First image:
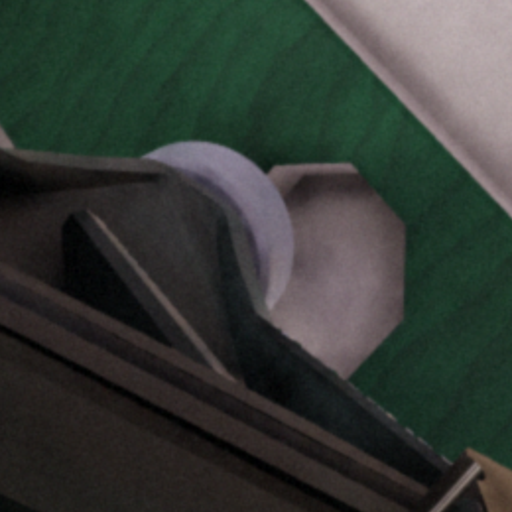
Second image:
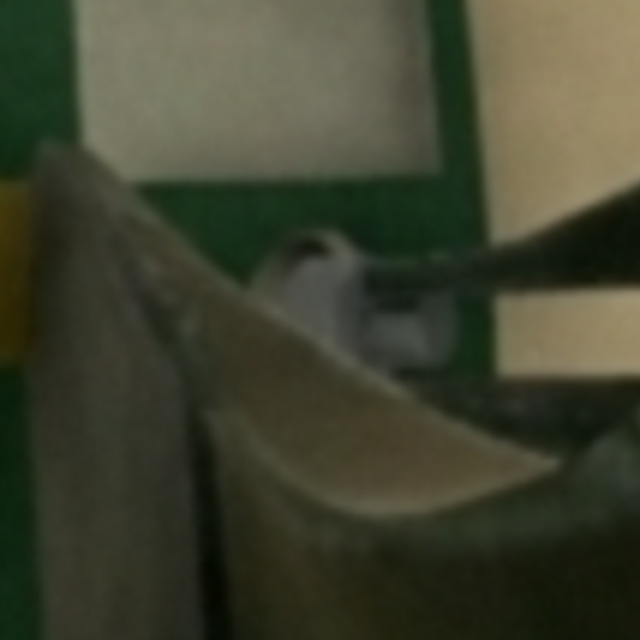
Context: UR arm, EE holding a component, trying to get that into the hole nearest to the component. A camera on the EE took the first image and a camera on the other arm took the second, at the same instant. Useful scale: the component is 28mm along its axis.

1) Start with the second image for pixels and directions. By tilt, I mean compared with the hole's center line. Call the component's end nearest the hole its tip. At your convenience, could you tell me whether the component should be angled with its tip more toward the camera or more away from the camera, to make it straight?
Away
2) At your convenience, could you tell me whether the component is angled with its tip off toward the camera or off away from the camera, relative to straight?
Toward
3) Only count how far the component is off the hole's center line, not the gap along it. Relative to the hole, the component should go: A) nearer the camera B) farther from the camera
B
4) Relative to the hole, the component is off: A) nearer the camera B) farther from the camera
A
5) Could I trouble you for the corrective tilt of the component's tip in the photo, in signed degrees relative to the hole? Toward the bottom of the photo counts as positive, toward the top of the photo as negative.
+6°
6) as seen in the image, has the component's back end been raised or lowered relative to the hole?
it's been lowered.
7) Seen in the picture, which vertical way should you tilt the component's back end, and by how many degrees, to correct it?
Up, 6°
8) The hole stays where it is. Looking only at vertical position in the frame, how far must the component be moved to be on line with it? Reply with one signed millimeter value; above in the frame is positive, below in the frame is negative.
+4 mm
